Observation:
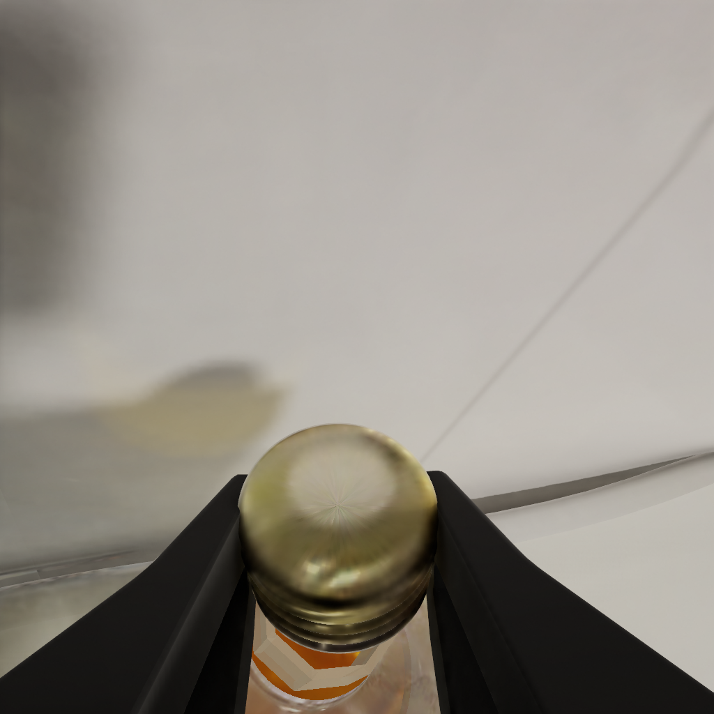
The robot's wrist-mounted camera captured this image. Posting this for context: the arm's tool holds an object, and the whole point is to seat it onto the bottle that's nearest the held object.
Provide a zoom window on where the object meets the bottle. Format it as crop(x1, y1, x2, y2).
crop(130, 344, 500, 714)
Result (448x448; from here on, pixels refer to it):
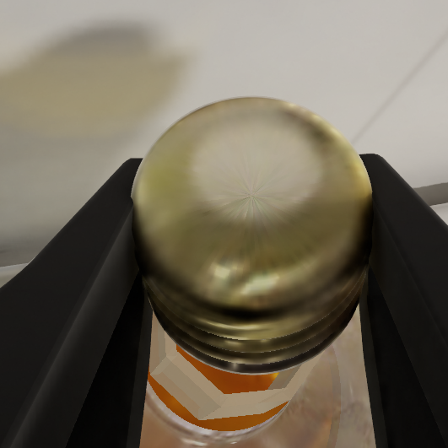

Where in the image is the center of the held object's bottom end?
(254, 259)

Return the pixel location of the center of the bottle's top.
(247, 313)

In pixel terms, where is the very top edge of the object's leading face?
(256, 159)

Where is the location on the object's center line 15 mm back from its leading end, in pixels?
(256, 211)

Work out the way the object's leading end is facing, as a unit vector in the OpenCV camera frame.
[-0.03, 0.59, 0.80]

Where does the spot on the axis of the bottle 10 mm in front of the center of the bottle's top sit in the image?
(266, 295)

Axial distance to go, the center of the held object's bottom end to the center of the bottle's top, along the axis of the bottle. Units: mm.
4 mm

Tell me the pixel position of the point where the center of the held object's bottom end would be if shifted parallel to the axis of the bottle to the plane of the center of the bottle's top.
(247, 268)

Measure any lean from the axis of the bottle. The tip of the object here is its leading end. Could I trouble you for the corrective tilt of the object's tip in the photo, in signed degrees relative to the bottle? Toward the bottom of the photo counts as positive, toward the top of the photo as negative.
-5°

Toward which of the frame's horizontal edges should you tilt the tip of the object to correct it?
Toward the top edge

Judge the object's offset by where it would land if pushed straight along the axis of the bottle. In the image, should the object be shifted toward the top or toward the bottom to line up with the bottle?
Toward the bottom
